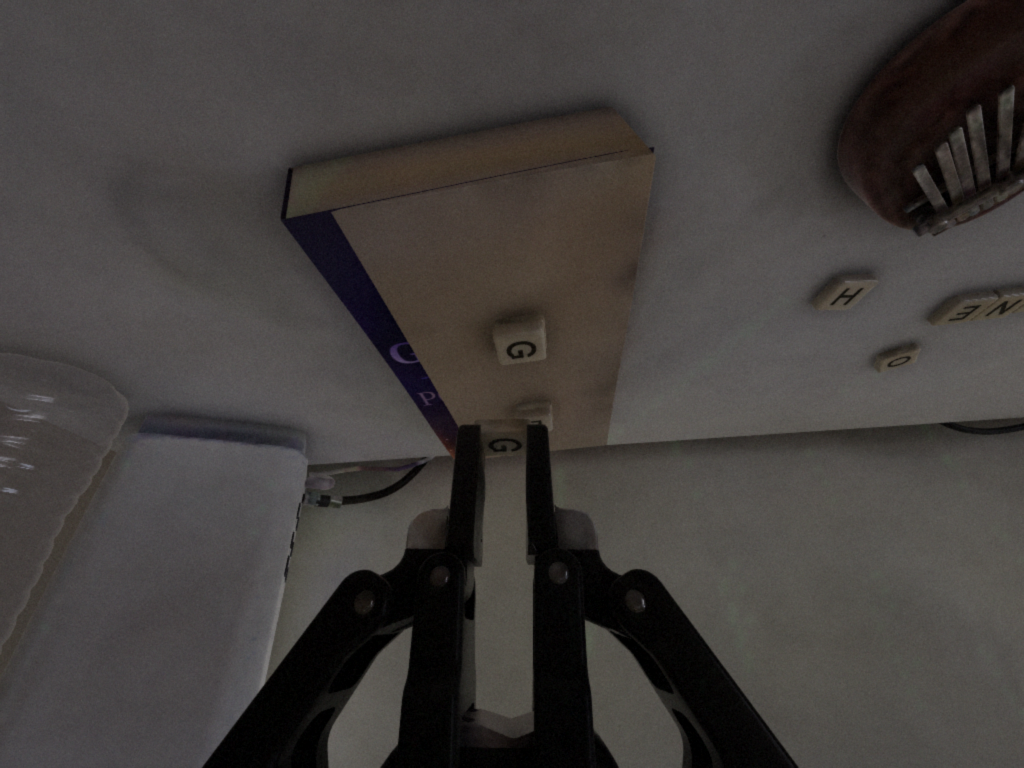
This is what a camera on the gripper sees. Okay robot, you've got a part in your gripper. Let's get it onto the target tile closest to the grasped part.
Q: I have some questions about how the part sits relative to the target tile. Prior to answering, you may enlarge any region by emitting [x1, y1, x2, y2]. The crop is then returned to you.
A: [400, 320, 600, 520]
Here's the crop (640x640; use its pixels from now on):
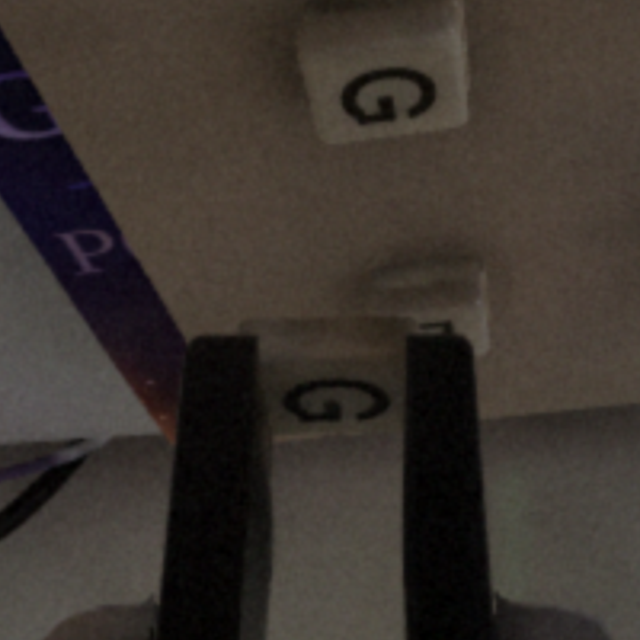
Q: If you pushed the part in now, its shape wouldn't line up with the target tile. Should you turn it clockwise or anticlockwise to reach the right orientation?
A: Turn it anticlockwise.
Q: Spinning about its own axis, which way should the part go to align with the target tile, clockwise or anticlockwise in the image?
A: It should go anticlockwise.
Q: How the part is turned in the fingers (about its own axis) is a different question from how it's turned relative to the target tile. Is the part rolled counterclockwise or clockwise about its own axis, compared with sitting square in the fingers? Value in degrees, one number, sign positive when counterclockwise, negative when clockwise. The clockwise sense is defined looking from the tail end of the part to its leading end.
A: 0.1
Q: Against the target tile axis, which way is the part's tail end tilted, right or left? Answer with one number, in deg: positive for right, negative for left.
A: -3.7
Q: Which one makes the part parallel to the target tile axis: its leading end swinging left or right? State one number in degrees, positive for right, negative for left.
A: -3.7
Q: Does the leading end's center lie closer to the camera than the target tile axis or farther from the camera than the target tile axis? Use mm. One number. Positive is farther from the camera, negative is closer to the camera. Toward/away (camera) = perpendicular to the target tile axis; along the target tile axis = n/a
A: 4.6
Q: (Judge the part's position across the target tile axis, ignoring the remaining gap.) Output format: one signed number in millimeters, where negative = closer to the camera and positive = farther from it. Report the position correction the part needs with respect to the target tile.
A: -4.6
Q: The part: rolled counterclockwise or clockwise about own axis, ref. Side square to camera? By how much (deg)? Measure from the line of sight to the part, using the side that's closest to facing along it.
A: 3.5 deg counterclockwise
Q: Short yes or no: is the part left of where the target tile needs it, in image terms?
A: Yes
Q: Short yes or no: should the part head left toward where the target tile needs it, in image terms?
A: No
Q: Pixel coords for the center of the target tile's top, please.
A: [386, 93]
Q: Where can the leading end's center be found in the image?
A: [332, 358]
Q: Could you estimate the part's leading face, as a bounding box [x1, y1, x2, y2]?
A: [235, 314, 419, 398]
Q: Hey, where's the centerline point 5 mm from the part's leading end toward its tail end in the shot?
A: [331, 400]
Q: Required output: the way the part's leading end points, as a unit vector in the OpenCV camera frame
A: [0.00, -0.82, 0.57]
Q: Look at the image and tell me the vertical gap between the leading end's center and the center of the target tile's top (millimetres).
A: 32.8
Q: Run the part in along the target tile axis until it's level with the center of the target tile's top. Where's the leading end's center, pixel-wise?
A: [317, 121]
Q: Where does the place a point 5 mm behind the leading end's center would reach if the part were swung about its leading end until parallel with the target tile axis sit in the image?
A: [334, 400]
